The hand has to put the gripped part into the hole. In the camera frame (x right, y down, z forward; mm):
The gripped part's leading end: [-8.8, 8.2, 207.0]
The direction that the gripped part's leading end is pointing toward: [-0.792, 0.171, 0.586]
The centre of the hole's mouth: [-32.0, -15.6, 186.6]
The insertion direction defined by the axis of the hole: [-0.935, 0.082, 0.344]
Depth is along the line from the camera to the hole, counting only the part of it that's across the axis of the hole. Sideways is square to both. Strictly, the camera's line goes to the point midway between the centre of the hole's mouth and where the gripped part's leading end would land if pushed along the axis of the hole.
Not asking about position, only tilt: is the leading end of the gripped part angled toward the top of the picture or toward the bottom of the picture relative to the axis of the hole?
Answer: down

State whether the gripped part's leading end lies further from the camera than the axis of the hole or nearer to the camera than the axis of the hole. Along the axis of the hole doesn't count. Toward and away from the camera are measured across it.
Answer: further

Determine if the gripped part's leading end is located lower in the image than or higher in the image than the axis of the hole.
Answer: lower

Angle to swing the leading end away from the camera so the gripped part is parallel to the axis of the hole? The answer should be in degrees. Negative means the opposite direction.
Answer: -16
